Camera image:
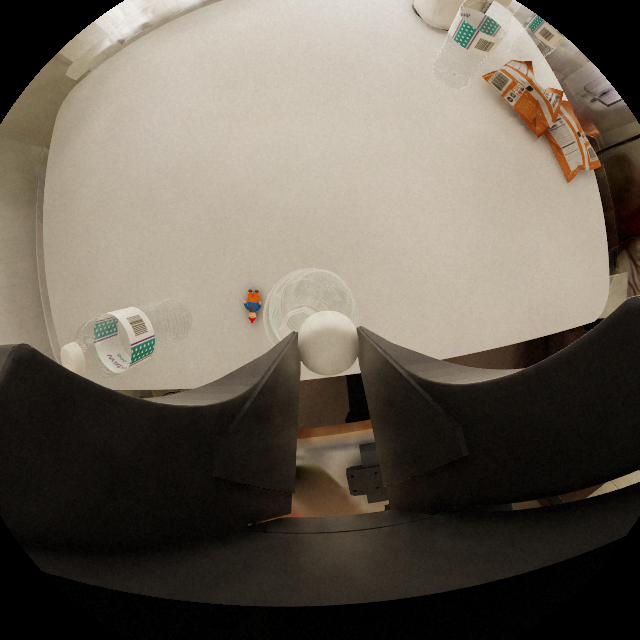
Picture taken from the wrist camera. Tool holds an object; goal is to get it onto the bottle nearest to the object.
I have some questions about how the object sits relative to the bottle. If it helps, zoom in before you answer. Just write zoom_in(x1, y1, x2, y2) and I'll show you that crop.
zoom_in(230, 270, 390, 430)
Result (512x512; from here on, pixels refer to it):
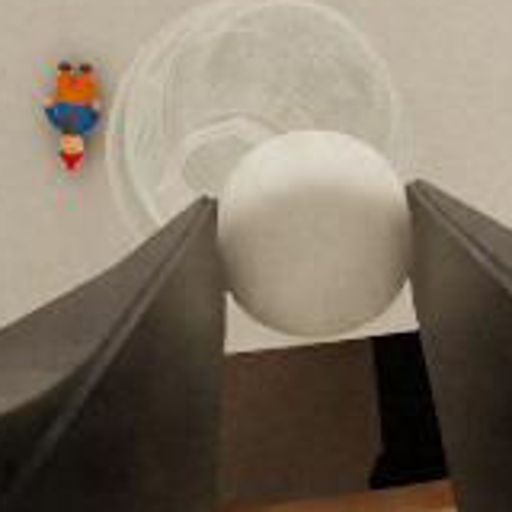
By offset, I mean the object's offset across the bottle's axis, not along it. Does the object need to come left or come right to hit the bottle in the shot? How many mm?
Left, 13.1 mm
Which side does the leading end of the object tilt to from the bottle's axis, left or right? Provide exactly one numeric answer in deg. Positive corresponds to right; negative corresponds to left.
-4
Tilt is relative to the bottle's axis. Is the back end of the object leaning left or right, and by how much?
Right, 4°
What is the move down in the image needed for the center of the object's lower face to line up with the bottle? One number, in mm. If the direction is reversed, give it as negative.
-2.0
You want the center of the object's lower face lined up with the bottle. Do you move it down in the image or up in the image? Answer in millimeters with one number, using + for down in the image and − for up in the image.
-2.0
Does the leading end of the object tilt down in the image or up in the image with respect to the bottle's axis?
up
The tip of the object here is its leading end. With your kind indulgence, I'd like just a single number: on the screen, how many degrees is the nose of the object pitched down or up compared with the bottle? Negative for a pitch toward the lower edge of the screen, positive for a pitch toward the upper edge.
+9°
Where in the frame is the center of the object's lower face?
(313, 221)
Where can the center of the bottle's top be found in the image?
(229, 198)
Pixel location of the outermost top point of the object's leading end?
(314, 129)
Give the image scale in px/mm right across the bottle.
6.4
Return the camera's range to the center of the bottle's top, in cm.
12.9 cm
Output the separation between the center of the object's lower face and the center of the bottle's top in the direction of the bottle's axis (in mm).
5.2
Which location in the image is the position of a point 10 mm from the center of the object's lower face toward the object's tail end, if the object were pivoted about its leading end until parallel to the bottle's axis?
(311, 239)
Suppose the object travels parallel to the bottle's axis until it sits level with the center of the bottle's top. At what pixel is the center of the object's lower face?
(314, 212)
